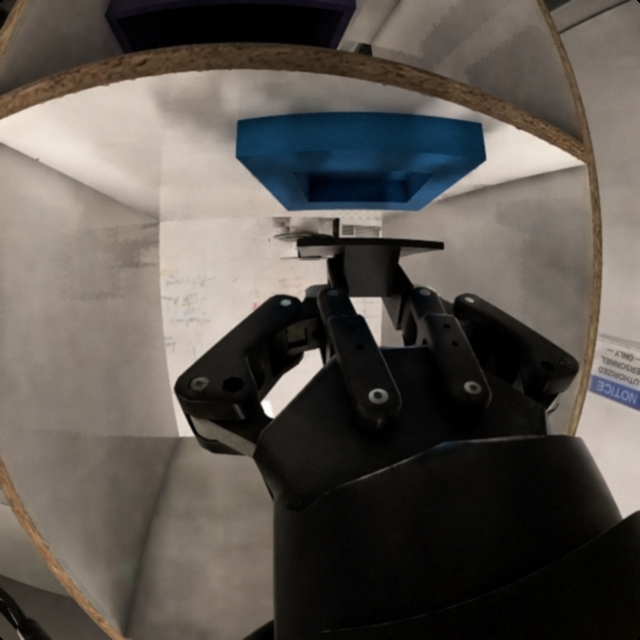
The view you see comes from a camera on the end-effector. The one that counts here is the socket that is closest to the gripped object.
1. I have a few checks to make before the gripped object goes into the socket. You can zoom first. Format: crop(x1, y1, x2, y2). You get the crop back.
crop(170, 60, 490, 380)
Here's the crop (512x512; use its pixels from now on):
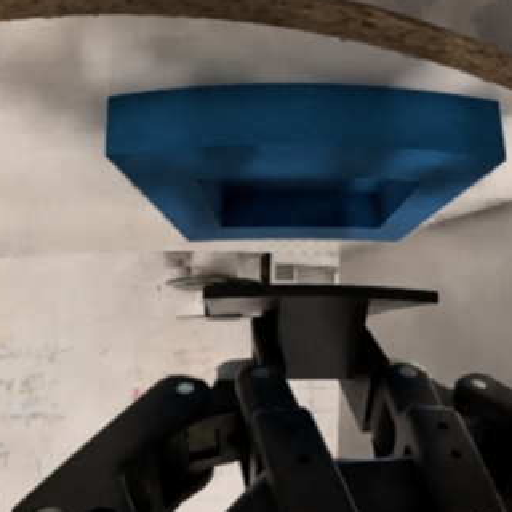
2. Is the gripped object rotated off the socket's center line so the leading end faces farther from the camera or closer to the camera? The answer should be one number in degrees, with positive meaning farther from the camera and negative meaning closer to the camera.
1.0
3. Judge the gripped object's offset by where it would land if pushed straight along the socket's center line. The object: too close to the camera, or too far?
Too close
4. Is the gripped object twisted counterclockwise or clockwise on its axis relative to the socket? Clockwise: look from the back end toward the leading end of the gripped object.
clockwise
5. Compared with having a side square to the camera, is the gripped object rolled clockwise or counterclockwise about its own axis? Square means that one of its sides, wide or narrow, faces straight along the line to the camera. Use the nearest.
clockwise
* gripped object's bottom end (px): [305, 294]
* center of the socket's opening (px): [305, 206]
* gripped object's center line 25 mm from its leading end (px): [306, 369]
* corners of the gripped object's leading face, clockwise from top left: [202, 281], [439, 287], [370, 304], [209, 303]
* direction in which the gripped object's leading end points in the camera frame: [-0.01, -0.99, -0.14]
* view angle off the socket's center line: 75.0 deg
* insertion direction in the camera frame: [-0.01, -0.99, -0.16]
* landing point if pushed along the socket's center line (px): [303, 199]
